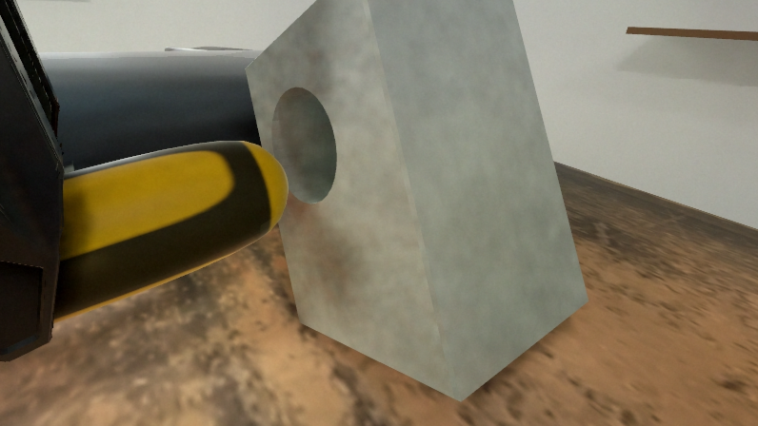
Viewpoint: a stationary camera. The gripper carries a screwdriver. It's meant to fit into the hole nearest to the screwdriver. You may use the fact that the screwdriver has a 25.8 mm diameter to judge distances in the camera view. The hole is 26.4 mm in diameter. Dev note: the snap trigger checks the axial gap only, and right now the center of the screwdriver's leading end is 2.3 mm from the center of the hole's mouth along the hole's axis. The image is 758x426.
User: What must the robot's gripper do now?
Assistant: Swing the screwdriver's rear end 4° toward the top of the picture, pivoting on its leading end. Move the screwdriver 6.3 mm toward the top of the picture and 7.5 mm toward the viewer. Then slide it straight in.
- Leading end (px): [281, 177]
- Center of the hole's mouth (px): [300, 146]
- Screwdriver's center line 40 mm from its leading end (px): [99, 234]
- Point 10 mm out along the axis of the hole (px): [260, 153]
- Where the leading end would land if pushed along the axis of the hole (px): [289, 176]
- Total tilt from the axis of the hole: 5°
